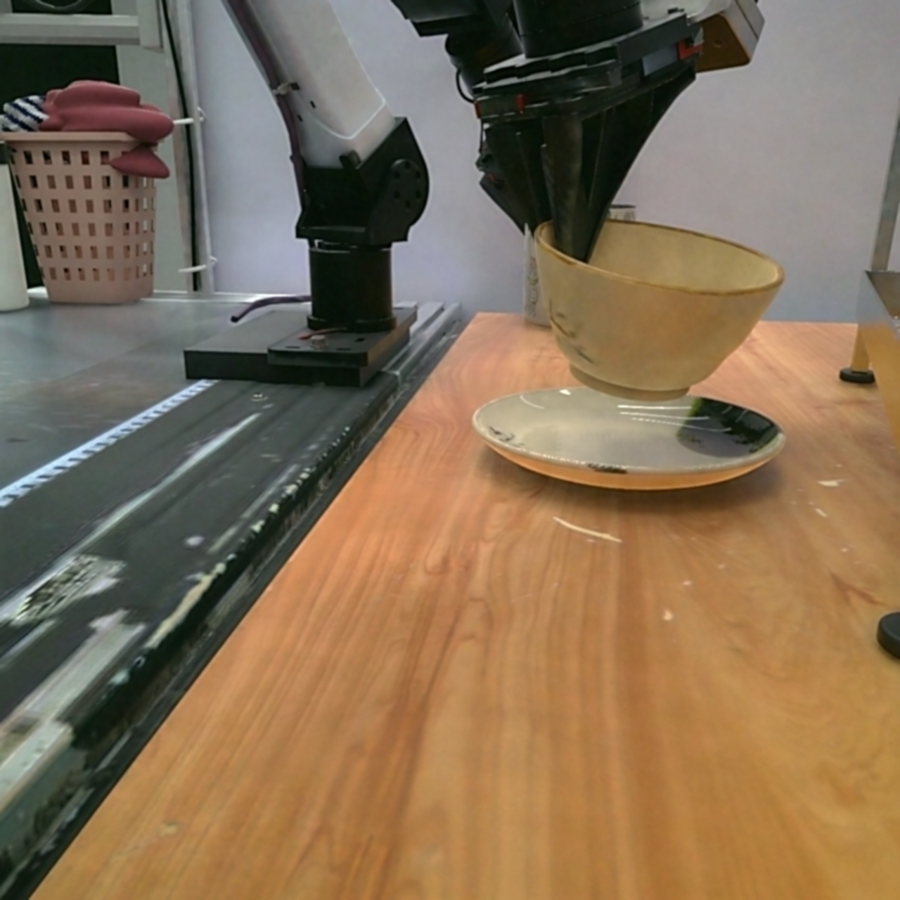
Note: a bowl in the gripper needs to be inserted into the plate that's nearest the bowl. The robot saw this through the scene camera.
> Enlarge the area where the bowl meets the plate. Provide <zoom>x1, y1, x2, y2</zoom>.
<zoom>330, 0, 850, 520</zoom>
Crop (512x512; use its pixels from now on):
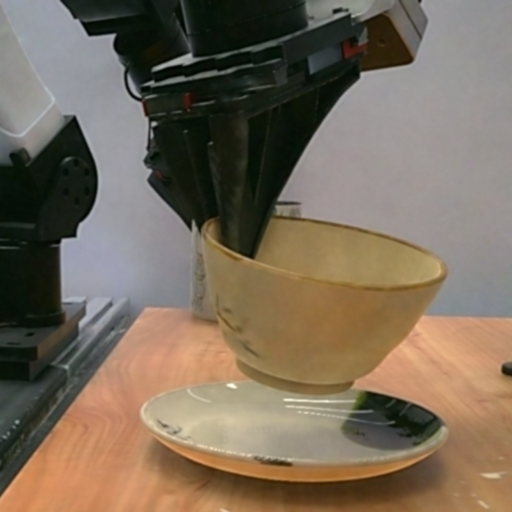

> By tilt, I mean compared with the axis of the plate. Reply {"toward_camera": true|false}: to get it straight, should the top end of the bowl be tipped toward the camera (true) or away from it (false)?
{"toward_camera": false}

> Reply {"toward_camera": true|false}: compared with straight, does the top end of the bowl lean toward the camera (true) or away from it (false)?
{"toward_camera": true}

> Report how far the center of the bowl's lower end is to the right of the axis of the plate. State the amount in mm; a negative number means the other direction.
0.8

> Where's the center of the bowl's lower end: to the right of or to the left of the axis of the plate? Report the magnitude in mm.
0.8 mm right

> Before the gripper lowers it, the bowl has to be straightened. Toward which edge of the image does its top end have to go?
Left

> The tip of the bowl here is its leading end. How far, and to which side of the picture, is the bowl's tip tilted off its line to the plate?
7° to the left

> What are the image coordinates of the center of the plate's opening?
(289, 415)

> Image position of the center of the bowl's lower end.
(294, 371)

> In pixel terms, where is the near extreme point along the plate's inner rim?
(285, 462)

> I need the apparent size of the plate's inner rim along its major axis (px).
288

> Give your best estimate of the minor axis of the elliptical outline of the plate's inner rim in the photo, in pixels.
80

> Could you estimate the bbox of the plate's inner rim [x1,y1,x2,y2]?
[150, 381, 437, 463]

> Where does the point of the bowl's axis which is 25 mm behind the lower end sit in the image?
(304, 323)

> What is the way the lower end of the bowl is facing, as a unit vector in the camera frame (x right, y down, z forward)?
[-0.10, 0.88, 0.47]

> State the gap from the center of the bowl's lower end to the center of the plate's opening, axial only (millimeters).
23.6

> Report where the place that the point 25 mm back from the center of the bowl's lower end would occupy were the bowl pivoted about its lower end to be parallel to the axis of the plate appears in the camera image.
(297, 321)

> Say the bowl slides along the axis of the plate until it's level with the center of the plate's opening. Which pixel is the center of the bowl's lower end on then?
(290, 416)
